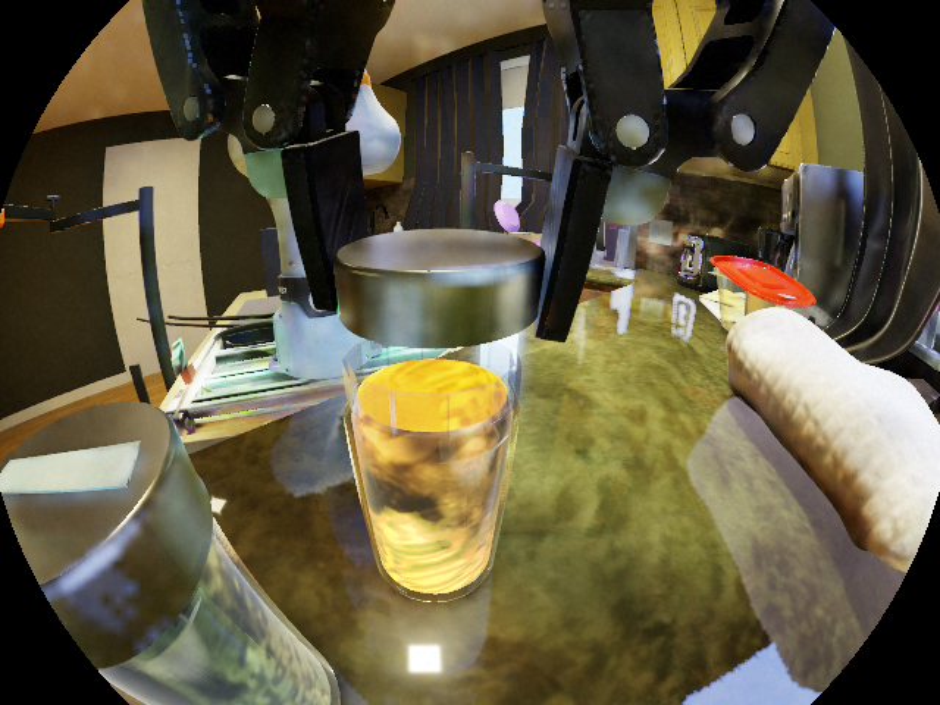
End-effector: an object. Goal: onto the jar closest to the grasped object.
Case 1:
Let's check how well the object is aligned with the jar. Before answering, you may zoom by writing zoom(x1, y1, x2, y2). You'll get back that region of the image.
zoom(260, 70, 640, 450)
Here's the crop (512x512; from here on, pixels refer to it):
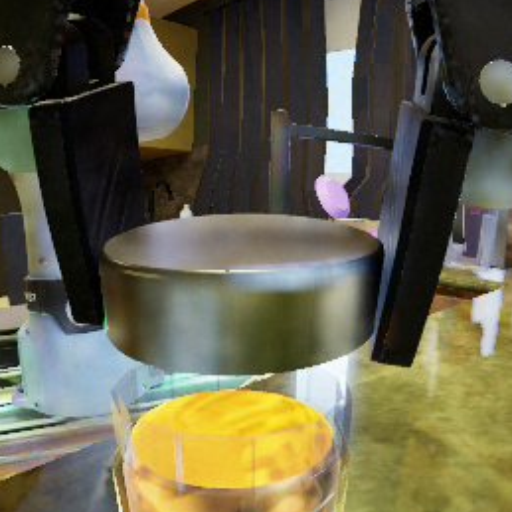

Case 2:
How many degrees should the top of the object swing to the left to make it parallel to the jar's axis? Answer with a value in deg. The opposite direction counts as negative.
-1

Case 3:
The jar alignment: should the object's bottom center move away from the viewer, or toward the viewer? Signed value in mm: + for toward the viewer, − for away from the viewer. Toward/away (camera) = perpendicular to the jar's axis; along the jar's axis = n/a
4.4

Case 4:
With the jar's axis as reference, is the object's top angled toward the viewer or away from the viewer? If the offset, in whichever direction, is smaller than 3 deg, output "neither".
Toward

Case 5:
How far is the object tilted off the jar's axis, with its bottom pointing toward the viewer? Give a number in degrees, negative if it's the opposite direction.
-9

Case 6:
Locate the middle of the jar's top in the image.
[231, 382]

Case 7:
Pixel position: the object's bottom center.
[240, 310]

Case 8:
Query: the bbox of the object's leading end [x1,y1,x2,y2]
[104, 272, 377, 377]

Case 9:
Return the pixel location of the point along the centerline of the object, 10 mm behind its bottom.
[240, 251]

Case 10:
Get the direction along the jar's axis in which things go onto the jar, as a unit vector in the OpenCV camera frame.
[-0.03, 0.94, 0.35]

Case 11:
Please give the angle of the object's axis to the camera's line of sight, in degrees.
70

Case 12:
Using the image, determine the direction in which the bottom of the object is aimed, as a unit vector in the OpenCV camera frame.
[-0.02, 0.87, 0.49]

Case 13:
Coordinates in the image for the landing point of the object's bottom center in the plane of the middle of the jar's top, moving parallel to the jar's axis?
[240, 372]

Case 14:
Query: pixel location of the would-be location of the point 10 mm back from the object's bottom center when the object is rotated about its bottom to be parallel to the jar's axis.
[241, 249]

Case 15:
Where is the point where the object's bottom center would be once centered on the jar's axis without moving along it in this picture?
[230, 315]
